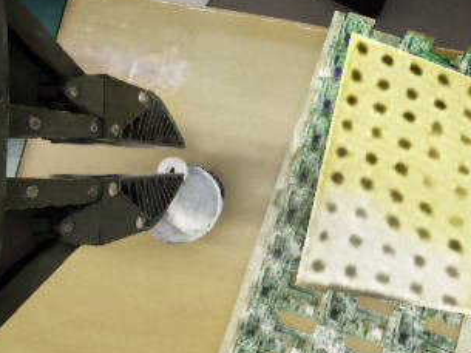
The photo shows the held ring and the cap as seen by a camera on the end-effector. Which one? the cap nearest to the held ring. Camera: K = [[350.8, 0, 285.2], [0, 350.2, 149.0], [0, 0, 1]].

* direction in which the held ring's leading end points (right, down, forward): [0.19, 0.17, 0.97]
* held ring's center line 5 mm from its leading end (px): [169, 171]
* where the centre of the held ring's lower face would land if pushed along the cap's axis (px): [177, 172]
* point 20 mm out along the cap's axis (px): [165, 202]
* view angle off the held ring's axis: 29°
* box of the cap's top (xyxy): [137, 162, 217, 244]

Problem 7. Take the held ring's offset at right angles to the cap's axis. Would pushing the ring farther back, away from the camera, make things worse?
Yes

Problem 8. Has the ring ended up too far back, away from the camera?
Yes

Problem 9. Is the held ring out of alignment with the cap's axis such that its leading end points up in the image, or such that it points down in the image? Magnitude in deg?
Can't tell exactly from this view: probably between 27° up and 13° down. I'd look again from closer, or from another side.
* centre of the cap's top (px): [177, 202]

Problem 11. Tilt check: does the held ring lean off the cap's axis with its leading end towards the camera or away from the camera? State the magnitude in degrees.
Can't tell exactly from this view: somewhere between 37° towards and 3° away. I'd look again from closer, or from another side.
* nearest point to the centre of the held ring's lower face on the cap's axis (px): [174, 202]
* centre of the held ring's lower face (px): [174, 172]
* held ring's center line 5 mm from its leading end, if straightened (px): [171, 171]
